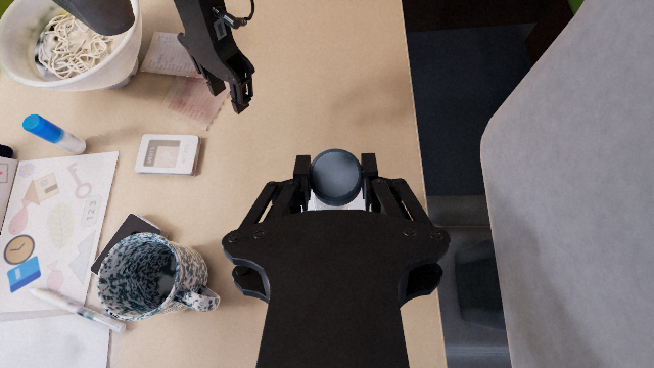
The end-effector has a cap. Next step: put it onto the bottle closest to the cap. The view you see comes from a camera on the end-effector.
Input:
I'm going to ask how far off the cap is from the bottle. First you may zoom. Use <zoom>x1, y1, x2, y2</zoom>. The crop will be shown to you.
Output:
<zoom>290, 130, 420, 260</zoom>
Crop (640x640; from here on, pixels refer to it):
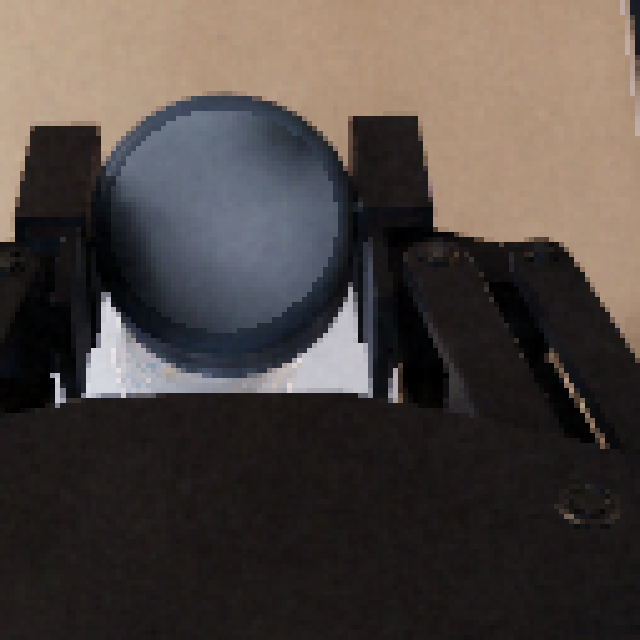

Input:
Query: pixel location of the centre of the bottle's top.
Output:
(198, 315)

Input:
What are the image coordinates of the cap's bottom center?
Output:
(227, 253)

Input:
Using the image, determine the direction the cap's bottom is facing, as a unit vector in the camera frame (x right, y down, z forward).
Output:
[0.07, 0.21, 0.98]

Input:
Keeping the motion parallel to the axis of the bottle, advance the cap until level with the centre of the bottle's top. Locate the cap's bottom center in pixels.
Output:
(241, 373)

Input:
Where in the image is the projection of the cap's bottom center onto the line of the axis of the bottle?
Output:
(173, 180)

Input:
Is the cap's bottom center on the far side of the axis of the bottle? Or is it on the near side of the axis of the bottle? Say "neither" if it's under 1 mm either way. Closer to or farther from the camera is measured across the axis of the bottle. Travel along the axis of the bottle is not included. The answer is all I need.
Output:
near side

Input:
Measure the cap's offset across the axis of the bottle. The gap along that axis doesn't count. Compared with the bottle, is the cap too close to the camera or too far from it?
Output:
Too close

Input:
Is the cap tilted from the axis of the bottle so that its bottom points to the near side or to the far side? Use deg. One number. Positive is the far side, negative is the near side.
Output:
+6
